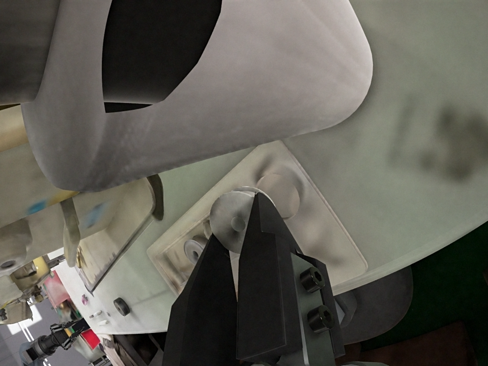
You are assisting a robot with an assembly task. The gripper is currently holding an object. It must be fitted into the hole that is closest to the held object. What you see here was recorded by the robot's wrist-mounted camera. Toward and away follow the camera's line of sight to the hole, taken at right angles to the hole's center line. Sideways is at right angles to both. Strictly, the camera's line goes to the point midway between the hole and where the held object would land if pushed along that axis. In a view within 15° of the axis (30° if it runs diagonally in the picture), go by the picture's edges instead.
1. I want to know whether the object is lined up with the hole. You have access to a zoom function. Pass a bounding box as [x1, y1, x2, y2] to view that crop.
[180, 120, 330, 270]
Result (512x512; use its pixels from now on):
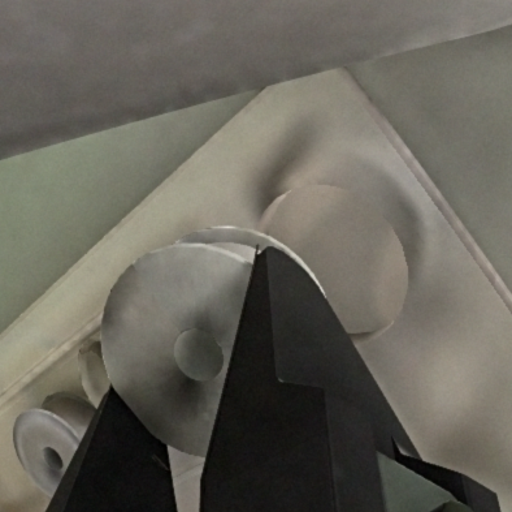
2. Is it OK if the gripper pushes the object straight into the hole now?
Not yet. Swing the object's tail end 10° farther from the camera, pivoting on its leading end. Shift the object 1 mm down in the image and 6 mm farther from the camera. Then guide it straight in.
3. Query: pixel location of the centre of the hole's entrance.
(326, 268)
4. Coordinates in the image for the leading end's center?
(234, 327)
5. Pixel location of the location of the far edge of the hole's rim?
(272, 311)
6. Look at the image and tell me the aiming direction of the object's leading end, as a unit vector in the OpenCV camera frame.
[0.41, -0.18, 0.89]
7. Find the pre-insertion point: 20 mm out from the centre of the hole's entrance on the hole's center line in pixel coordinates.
(267, 315)
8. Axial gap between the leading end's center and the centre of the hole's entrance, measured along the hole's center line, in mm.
35 mm
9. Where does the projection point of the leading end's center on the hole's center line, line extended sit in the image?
(213, 358)
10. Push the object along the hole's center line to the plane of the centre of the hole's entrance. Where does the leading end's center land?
(346, 241)
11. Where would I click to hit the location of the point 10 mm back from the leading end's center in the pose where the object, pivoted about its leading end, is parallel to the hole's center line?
(190, 361)
